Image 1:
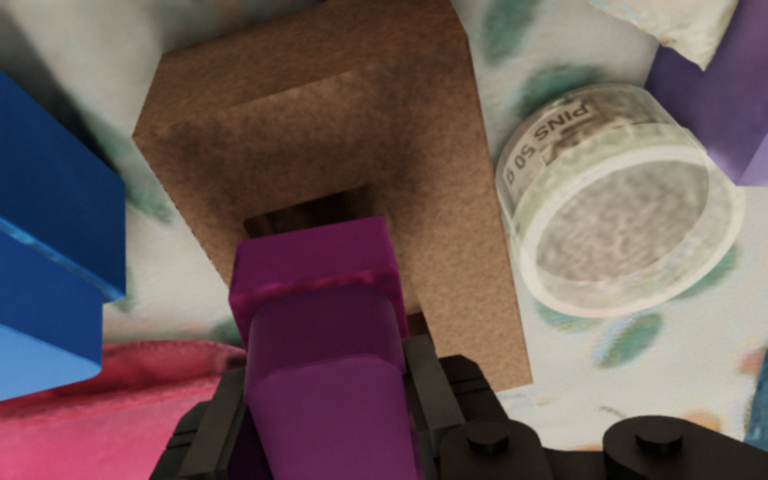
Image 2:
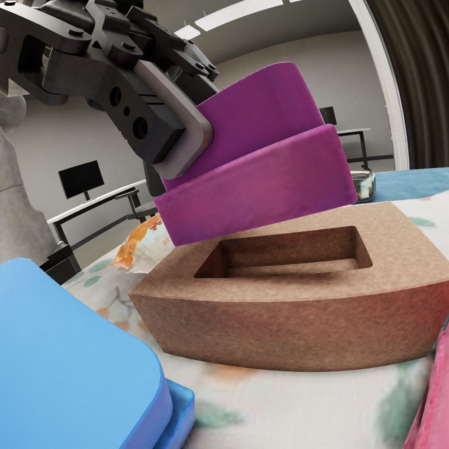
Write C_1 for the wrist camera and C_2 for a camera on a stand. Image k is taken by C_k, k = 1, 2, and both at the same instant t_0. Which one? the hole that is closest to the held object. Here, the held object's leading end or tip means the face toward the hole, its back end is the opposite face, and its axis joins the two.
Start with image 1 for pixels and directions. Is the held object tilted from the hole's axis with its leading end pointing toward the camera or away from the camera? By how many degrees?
away, 10°
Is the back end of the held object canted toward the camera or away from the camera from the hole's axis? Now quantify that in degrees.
toward, 10°
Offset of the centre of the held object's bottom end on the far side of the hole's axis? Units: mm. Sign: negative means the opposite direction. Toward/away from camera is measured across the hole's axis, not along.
-2.3
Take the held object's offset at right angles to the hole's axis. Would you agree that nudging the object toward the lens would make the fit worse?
Yes
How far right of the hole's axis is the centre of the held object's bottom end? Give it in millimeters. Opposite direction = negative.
-4.1
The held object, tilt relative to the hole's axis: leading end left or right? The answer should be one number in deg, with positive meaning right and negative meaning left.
-1
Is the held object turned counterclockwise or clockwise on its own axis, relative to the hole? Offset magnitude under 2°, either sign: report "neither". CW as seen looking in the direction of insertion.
clockwise
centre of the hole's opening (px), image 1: (350, 294)
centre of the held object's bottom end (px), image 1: (337, 343)
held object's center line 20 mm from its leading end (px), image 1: (342, 407)
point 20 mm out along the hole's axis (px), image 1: (356, 356)
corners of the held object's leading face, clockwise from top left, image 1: (233, 241), (385, 213), (419, 424), (298, 447)
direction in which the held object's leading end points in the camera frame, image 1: [-0.12, -0.51, 0.85]
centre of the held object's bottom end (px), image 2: (263, 212)
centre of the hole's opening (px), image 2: (281, 251)
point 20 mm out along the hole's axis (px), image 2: (272, 201)
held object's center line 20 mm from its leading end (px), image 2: (241, 157)
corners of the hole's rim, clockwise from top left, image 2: (220, 240), (355, 225), (374, 267), (191, 278)
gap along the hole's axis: 17.6 mm
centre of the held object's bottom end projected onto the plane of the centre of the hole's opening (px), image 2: (272, 256)
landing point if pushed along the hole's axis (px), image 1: (333, 289)
